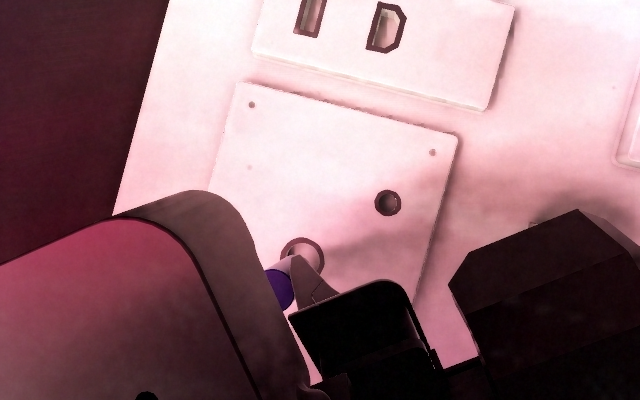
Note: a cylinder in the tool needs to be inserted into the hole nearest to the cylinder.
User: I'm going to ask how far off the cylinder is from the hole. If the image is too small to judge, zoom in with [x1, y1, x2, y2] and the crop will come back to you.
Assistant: [250, 230, 350, 330]
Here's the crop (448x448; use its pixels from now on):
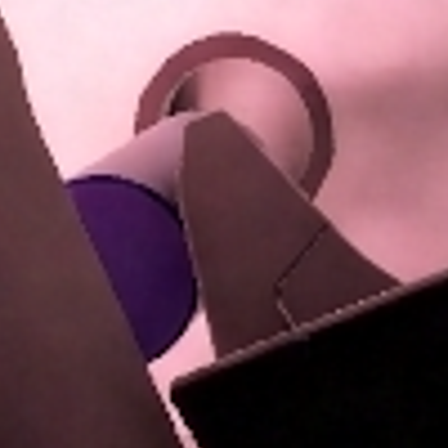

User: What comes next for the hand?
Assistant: Move the cylinder 0.9 mm right and 3.4 mm up in the image. Then slide it straight in.
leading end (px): [201, 189]
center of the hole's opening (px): [233, 137]
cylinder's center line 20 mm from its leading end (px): [165, 219]
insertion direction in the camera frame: [0.10, 0.00, 0.99]
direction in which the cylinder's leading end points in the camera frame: [0.12, 0.00, 0.99]
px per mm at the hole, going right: 9.2

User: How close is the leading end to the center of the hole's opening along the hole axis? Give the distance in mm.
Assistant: Unclear from nearly end-on: about 12 to 38 mm. A look from the side would help.
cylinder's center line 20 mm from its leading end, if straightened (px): [169, 219]
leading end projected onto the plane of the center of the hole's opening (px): [225, 168]
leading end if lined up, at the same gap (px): [210, 156]
